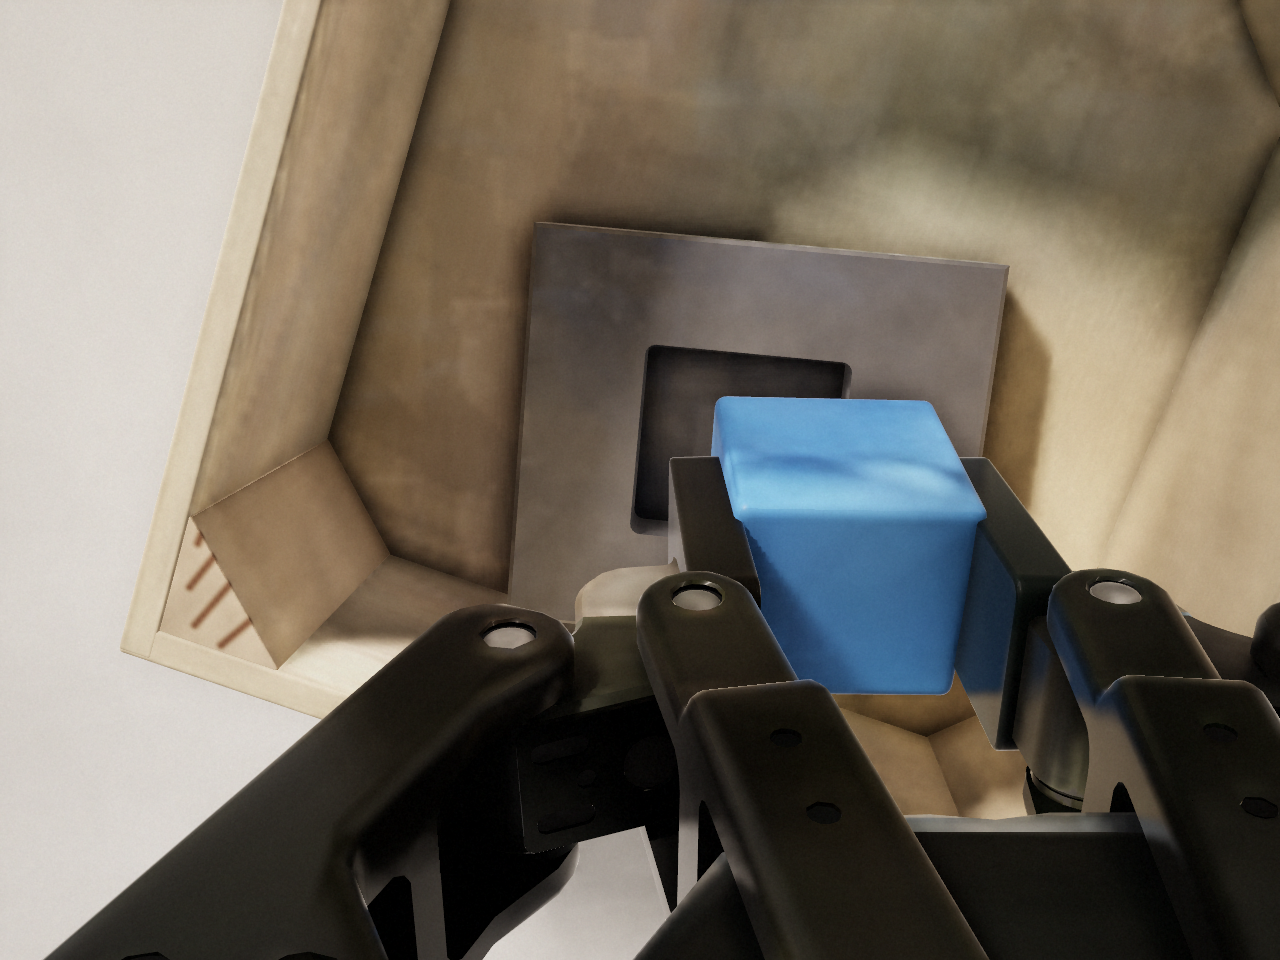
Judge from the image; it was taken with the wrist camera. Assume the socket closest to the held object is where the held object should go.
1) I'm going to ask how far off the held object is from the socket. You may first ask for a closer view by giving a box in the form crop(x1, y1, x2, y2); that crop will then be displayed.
crop(460, 150, 1030, 720)
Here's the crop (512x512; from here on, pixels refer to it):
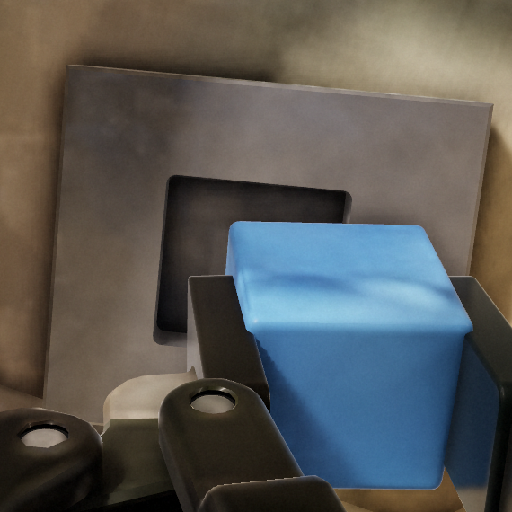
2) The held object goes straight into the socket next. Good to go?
No. Swing the held object's tail end 5° left and 19° toward the top of the picture, pivoting on its leading end. Turn it 2° clockwise, as seen from its tail end. Shift the held object 10.1 mm left and 2.7 mm toward the top of the picture. Then push it straight in.
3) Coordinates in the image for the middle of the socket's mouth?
x=250, y=269
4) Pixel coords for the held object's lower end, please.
x=317, y=300
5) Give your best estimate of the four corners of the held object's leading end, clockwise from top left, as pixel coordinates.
x=228, y=217, x=425, y=221, x=398, y=376, x=216, y=373
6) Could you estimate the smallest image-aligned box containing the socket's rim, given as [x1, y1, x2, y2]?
[151, 174, 353, 362]
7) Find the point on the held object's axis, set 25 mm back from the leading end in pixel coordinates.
x=344, y=393
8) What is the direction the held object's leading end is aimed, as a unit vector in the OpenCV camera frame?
[-0.04, -0.50, 0.86]
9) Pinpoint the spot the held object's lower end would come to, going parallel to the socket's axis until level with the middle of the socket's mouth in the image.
x=311, y=285
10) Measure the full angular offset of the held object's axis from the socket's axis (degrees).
19°
